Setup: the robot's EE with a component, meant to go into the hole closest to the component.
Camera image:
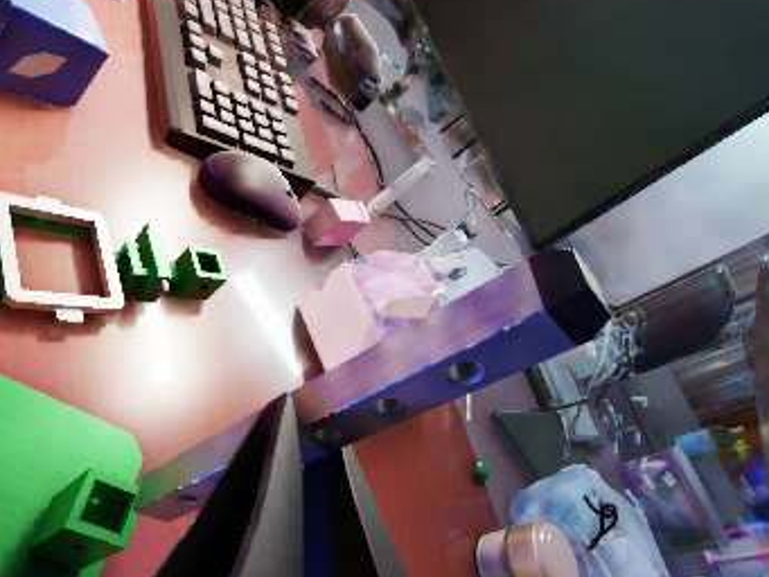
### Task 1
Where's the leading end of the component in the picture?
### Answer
(151, 500)
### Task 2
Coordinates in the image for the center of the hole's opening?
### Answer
(107, 507)
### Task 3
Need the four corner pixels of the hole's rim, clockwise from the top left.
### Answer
(96, 480), (134, 495), (119, 534), (79, 520)
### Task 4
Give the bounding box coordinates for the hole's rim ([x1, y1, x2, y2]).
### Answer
[79, 480, 134, 534]
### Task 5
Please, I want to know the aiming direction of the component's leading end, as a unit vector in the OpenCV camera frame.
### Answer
[-0.71, 0.41, 0.57]
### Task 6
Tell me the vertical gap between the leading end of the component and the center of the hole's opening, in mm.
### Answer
18
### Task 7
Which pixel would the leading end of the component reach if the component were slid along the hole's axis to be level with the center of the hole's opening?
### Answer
(130, 512)
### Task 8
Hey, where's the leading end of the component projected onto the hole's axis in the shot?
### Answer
(128, 494)
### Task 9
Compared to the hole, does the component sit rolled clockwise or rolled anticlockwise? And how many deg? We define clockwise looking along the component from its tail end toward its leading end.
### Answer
4° anticlockwise
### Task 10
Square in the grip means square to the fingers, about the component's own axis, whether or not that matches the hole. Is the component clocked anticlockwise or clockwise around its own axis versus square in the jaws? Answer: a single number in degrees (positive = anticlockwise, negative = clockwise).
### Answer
-1
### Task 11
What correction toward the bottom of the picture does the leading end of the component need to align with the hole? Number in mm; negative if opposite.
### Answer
-6
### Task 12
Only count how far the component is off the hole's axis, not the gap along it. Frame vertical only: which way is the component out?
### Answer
Toward the bottom
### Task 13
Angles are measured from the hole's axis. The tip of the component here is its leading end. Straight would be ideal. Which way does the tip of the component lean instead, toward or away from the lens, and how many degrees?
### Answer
Toward the lens, 4°
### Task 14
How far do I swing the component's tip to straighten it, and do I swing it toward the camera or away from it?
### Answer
4°, away from the camera
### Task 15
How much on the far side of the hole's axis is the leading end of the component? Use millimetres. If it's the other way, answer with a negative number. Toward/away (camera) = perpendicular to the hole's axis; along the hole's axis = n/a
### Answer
6
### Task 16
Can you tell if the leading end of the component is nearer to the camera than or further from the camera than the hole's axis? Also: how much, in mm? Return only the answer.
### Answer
6 mm further
